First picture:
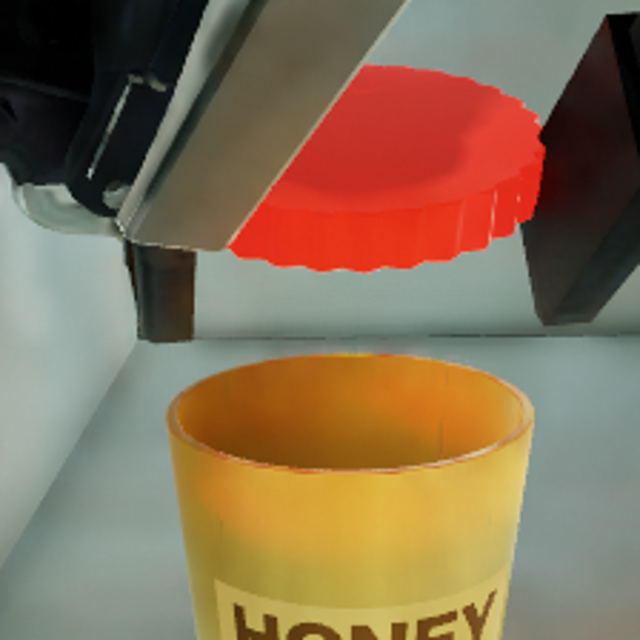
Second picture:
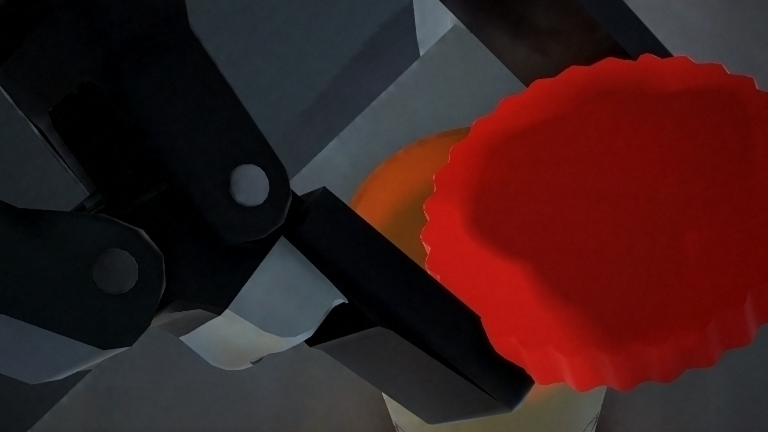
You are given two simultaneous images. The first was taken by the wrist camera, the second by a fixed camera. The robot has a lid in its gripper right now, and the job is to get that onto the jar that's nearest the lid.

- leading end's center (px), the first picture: [345, 184]
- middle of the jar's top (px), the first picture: [344, 405]
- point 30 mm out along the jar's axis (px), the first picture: [344, 164]
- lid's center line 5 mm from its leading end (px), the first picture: [347, 149]
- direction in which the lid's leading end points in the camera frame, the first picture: [0.08, 0.80, 0.59]
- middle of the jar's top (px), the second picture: [487, 243]
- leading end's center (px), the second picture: [622, 230]
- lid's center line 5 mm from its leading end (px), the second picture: [614, 205]
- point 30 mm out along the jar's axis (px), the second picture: [480, 119]
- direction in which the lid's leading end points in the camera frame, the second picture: [0.31, 0.64, 0.70]
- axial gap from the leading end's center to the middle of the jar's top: 24 mm
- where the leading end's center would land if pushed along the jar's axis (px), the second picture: [614, 322]
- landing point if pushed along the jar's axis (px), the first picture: [345, 351]
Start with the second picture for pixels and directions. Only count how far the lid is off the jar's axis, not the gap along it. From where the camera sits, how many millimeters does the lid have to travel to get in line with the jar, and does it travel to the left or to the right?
19 mm, to the left
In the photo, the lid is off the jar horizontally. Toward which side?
The right side
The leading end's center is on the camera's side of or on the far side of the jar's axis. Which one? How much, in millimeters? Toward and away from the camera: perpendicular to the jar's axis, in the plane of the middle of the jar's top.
camera's side, 13 mm
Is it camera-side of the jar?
Yes.
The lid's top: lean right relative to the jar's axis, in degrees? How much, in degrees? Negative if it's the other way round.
-14
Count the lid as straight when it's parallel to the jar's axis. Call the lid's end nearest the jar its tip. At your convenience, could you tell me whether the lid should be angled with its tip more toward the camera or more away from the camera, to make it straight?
Away
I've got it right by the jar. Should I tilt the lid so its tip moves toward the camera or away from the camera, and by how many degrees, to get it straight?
Tip away from the camera, 7°
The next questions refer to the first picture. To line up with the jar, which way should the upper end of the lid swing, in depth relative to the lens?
Away from the lens
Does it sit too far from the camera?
Yes.
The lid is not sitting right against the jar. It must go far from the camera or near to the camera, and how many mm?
Near to the camera, by 23 mm.
